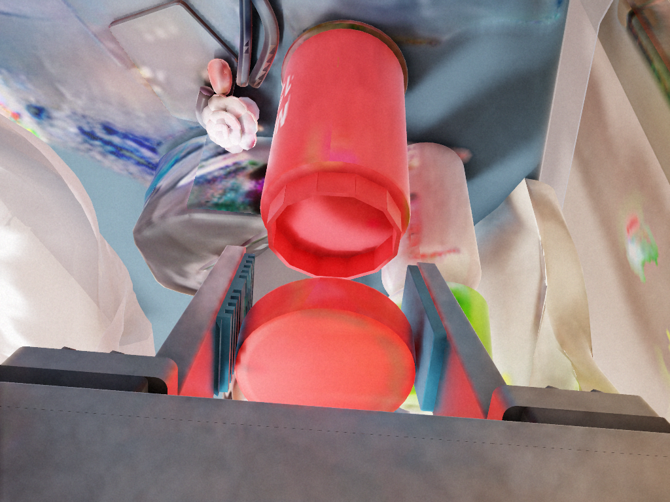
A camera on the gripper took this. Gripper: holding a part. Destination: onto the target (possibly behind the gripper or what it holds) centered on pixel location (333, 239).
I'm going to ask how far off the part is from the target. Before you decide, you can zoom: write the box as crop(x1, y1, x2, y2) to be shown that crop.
crop(90, 120, 440, 470)
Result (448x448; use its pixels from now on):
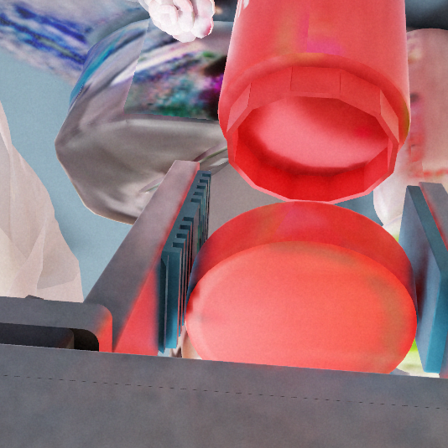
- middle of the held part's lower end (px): (302, 286)
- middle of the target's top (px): (311, 153)
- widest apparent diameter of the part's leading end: 223 px
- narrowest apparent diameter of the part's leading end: 160 px
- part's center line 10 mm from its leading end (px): (301, 321)
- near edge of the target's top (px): (316, 90)
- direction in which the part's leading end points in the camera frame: [0.02, -0.58, 0.82]
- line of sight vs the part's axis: 45°
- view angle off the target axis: 49°
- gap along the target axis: 33.3 mm
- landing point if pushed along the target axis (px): (310, 166)

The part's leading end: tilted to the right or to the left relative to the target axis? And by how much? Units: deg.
1° left

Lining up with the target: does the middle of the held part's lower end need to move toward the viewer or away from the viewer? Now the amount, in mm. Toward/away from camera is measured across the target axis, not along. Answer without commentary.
5.0 mm toward

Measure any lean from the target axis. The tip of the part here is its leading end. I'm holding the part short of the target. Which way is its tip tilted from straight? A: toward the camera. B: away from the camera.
B
